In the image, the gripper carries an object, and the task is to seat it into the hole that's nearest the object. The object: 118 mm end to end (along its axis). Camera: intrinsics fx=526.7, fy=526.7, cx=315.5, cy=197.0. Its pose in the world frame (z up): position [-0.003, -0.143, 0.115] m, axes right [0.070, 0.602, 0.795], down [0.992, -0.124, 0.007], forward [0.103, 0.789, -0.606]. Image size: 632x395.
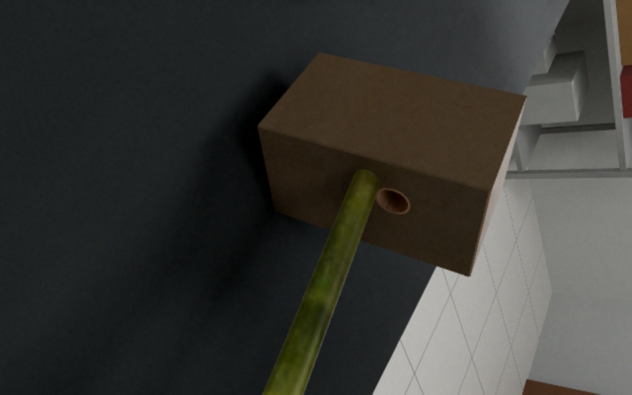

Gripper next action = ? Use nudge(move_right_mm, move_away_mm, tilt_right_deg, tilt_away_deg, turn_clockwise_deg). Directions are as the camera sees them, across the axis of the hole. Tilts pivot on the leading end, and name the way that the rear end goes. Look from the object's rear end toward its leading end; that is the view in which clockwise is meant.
nudge(8.7, 4.1, -5, 3, 0)
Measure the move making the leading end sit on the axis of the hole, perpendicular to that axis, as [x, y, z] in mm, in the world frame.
[7.1, 5.2, 3.9]
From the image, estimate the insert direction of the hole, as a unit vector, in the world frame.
[-0.59, 0.81, 0.00]
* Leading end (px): [367, 178]
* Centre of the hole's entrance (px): [392, 201]
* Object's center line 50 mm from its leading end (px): [295, 341]
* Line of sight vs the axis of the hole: 50.9 degrees
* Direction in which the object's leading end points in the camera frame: [0.36, -0.69, 0.63]
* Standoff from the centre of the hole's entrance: 0.1 cm
